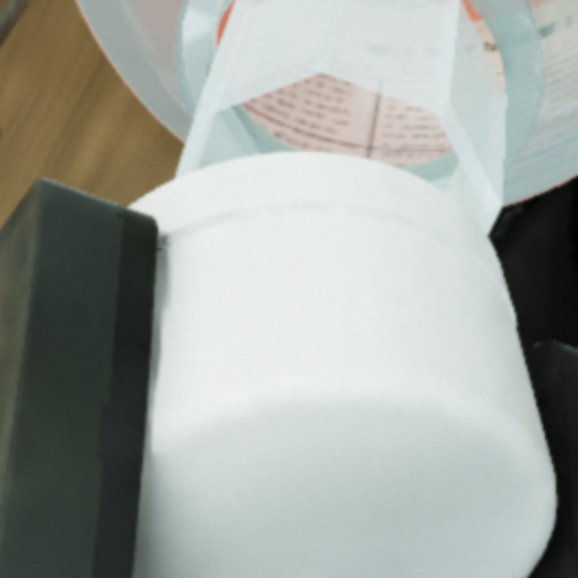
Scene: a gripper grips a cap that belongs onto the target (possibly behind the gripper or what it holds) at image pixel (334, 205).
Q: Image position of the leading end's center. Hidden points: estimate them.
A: x=289, y=323
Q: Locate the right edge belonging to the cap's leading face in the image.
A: x=498, y=333
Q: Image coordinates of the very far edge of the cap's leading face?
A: x=258, y=467
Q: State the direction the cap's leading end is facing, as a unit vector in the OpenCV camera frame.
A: [-0.17, -0.69, 0.70]
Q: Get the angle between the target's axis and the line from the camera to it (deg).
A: 34.8 degrees
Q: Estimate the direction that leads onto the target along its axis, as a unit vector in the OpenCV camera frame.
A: [0.04, -0.63, 0.78]
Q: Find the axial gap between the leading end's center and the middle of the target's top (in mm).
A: 12.7 mm
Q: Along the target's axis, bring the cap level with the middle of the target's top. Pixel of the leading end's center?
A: x=311, y=220
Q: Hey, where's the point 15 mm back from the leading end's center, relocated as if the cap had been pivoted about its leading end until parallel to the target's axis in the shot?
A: x=257, y=471
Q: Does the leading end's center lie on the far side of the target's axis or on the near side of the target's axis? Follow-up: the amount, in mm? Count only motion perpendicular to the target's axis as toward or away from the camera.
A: Far side, 1.9 mm
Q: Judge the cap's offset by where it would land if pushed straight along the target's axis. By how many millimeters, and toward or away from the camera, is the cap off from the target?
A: 1.9 mm away from the camera.
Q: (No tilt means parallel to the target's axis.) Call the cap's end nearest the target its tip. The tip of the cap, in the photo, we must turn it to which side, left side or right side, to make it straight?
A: right
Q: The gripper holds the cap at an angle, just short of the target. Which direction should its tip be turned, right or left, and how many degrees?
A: Right, 13.0 degrees
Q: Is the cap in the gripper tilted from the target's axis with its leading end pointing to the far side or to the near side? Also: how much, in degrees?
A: Near side, 3.0 degrees
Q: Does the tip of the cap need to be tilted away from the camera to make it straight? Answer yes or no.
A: yes
